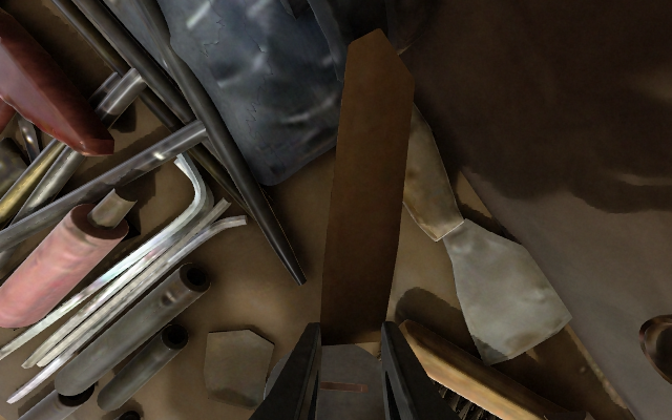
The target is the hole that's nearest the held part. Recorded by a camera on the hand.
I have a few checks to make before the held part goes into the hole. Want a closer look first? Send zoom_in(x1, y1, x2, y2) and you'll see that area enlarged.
zoom_in(120, 10, 530, 420)
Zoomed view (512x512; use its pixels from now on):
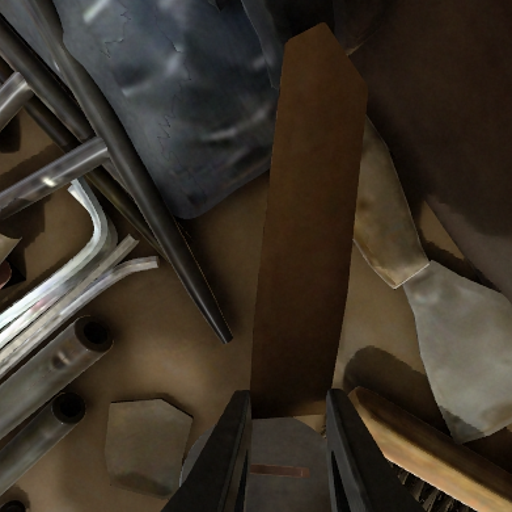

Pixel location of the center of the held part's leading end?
(287, 416)

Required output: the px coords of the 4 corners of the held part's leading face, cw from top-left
(248, 415), (325, 411), (326, 417), (248, 420)

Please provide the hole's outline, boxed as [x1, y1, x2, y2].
[225, 462, 302, 477]

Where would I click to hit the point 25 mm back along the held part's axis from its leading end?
(293, 359)

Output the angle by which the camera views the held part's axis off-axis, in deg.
34

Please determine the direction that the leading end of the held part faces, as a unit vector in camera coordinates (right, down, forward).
[-0.04, 0.88, 0.47]

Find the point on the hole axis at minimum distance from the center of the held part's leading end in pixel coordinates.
(268, 408)

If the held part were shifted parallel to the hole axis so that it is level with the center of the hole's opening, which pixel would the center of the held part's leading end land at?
(282, 479)

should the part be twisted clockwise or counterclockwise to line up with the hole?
clockwise

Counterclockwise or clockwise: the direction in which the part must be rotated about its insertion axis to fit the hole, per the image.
clockwise

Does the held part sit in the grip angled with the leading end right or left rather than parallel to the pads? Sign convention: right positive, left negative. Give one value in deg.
-3

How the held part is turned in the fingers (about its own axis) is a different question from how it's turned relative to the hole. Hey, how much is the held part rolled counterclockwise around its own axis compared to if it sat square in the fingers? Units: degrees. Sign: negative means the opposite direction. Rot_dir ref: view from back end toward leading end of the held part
6

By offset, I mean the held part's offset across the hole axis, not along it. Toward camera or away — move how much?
2.6 mm away from the camera.

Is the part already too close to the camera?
Yes

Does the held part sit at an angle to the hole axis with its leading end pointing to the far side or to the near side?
far side
